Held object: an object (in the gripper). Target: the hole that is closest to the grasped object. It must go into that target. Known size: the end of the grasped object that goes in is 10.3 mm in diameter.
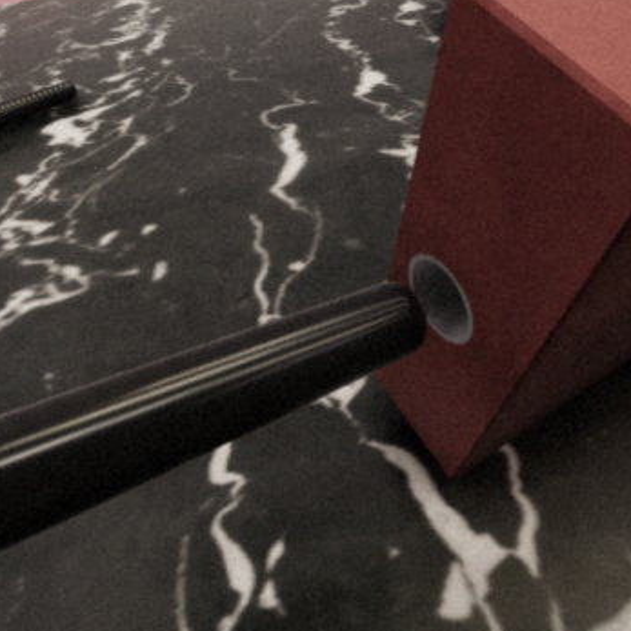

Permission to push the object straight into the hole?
Not yet. Tilt the object's tail end 5.1° down in the image and 5.1° farther from the camera, pivoting on its leading end. Move the object 3 mm farther from the camera. Then slide it straight in.
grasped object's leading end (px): (417, 309)
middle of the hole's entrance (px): (439, 299)
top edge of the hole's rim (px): (417, 261)
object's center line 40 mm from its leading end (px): (71, 454)
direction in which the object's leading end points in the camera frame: [0.85, -0.30, 0.43]
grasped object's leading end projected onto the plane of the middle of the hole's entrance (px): (448, 292)
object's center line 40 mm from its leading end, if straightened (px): (88, 489)
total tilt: 7.2°
